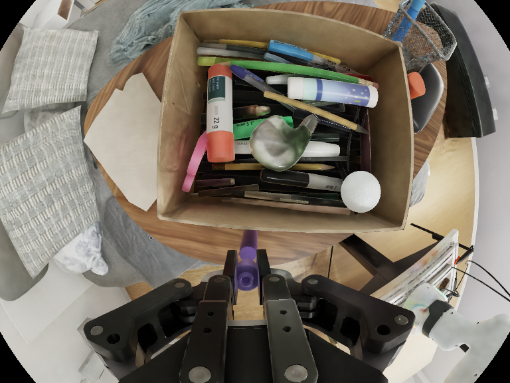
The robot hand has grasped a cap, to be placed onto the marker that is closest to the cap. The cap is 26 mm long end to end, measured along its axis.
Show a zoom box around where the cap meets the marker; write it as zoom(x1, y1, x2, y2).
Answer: zoom(200, 220, 300, 320)
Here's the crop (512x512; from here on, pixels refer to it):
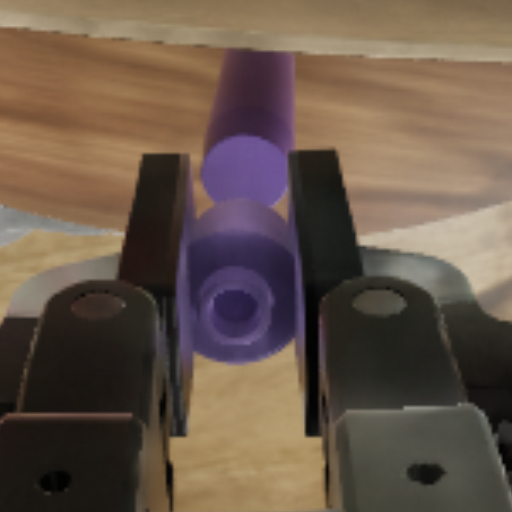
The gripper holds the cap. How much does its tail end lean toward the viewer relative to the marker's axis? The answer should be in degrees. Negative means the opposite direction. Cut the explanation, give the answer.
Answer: +11
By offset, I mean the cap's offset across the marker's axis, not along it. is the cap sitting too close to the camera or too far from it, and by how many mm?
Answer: too close to the camera, 2.4 mm
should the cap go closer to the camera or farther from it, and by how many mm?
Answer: farther from the camera, 2.4 mm
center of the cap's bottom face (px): (241, 250)
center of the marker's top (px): (245, 175)
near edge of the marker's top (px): (247, 134)
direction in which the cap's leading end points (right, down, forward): [-0.02, 0.09, 1.00]
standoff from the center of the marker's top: 31.8 mm
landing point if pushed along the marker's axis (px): (246, 163)
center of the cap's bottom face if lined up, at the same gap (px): (240, 264)
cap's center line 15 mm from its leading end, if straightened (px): (238, 303)
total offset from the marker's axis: 2.4 mm
